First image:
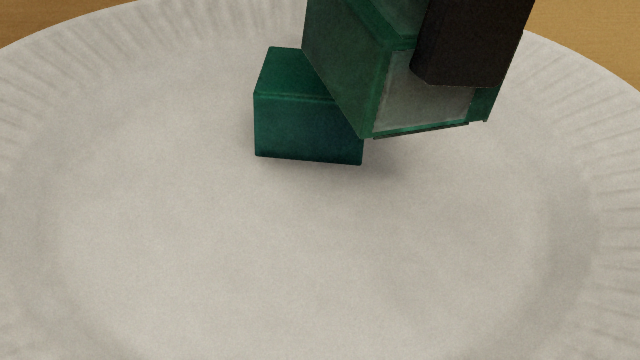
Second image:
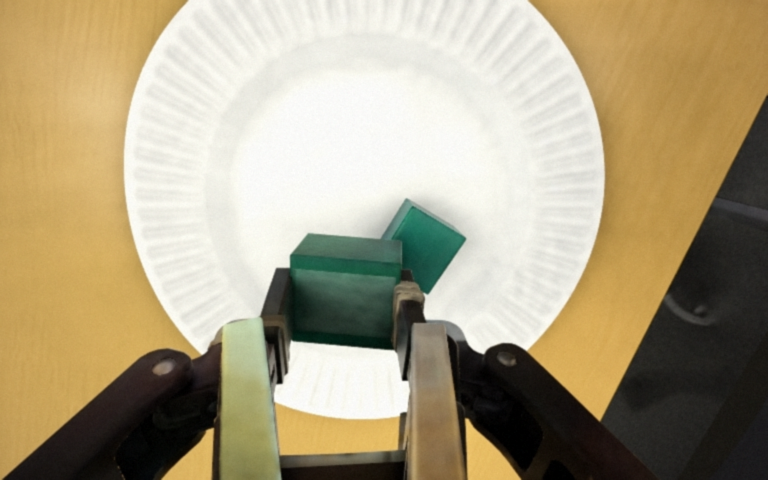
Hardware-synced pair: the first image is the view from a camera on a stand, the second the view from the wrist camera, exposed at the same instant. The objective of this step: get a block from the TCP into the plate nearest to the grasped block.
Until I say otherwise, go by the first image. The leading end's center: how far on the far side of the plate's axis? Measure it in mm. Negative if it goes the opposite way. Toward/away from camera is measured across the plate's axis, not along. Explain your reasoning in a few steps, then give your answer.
The first image: leading end at (390, 86), plate at (303, 164)
The second image: leading end at (353, 275), plate at (364, 214)
Let g be the gap along the axis, d the offset away from the first image's camera, and s the offset to the right in the first image
s ≈ 22.2 mm
In the first image it looks 21.8 mm out along the axis: 0.8 g + 0.6 d - 0.05 s = 21.8
In the second image it looks -6.9 mm across the axis (right is positive): 0.83 d - 0.55 s = -6.9
Solving: g = 23.8 mm, d = 6.4 mm
Final answer: 6.4
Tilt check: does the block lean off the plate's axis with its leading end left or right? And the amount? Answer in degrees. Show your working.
Leading end at (390, 86)
20 mm back along its center line: (407, 19)
If it were straight, that would be at (399, 15)
The difference has a component of 8.2 px right
At about 4.06 px/mm, that's 8.2 / 4.06 = 2.0 mm
Its back end leans asin(2.0 / 20) = 6° that way, so its leading end points left
Final answer: left, 6 degrees
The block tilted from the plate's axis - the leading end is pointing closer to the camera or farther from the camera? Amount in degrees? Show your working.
If it were straight, the block would be seen about 61° from end-on
It's seen about 57° from end-on
Its back end leans 61 - 57 = 4° closer to the camera, so its leading end points farther from the camera
Final answer: farther, 4 degrees
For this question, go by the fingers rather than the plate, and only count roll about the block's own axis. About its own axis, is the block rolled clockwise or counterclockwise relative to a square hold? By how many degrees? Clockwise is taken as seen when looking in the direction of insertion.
clockwise, 1 degree
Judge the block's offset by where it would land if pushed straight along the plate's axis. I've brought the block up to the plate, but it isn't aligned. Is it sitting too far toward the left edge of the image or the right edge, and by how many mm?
The right edge, 22.2 mm
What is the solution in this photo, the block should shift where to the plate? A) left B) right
A
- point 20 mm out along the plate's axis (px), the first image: (305, 104)
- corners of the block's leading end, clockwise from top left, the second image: (307, 231), (402, 239), (395, 315), (307, 307)
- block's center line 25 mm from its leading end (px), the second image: (344, 302)
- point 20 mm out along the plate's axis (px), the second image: (365, 224)
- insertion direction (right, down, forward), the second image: [-0.06, -0.28, 0.96]
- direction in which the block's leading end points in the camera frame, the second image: [0.05, -0.32, 0.94]
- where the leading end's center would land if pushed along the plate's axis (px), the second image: (354, 257)
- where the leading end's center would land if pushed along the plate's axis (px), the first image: (380, 157)
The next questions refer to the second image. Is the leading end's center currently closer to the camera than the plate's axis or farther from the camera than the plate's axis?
farther
